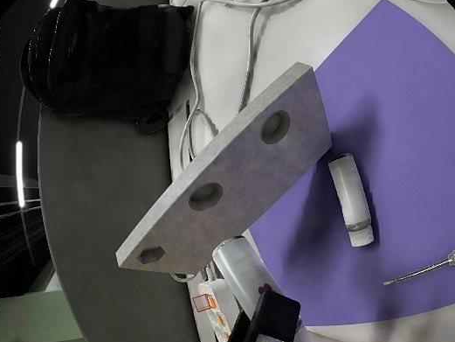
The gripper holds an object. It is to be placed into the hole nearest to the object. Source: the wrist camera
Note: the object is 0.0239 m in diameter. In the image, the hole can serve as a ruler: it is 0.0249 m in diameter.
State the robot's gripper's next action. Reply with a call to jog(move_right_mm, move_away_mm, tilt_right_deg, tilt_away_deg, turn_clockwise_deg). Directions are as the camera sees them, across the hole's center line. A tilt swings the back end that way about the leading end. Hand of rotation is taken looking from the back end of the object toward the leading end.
jog(5.1, -11.0, 1, -4, 0)
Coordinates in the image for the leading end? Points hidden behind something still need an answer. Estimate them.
[228, 246]
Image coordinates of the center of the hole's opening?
[206, 197]
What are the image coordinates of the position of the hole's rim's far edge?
[212, 207]
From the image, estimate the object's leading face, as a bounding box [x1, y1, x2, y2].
[211, 234, 244, 256]
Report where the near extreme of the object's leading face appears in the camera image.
[223, 240]
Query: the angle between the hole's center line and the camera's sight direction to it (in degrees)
50°
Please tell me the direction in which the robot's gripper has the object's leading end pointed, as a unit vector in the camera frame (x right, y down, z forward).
[-0.50, -0.70, 0.51]
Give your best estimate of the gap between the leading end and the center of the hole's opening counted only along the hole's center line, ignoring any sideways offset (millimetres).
32.7 mm
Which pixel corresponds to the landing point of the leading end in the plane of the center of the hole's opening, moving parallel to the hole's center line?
[205, 209]
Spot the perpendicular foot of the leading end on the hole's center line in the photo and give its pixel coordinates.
[230, 234]
